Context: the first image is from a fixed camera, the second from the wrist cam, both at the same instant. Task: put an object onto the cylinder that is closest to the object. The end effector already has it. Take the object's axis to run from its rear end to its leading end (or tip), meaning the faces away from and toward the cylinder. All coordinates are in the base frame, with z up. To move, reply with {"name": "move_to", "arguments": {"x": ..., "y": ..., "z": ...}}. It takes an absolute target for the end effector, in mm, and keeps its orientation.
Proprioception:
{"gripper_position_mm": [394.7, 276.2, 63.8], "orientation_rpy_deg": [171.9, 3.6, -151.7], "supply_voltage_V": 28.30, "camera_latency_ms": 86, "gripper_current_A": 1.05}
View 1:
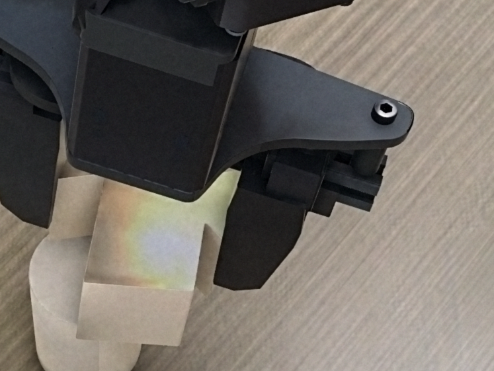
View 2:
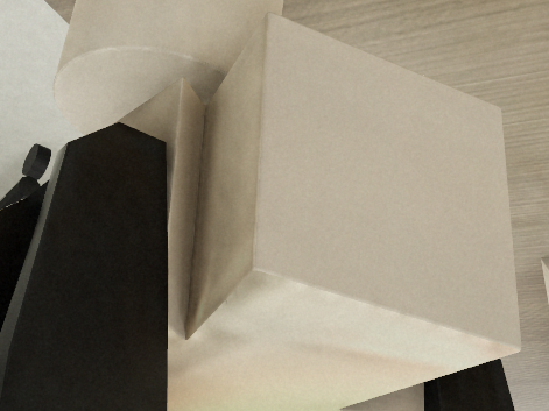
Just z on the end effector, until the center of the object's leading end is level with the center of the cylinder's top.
{"name": "move_to", "arguments": {"x": 394.7, "y": 276.2, "z": 55.5}}
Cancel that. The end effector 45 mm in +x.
{"name": "move_to", "arguments": {"x": 439.7, "y": 276.2, "z": 63.8}}
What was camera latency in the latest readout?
86 ms
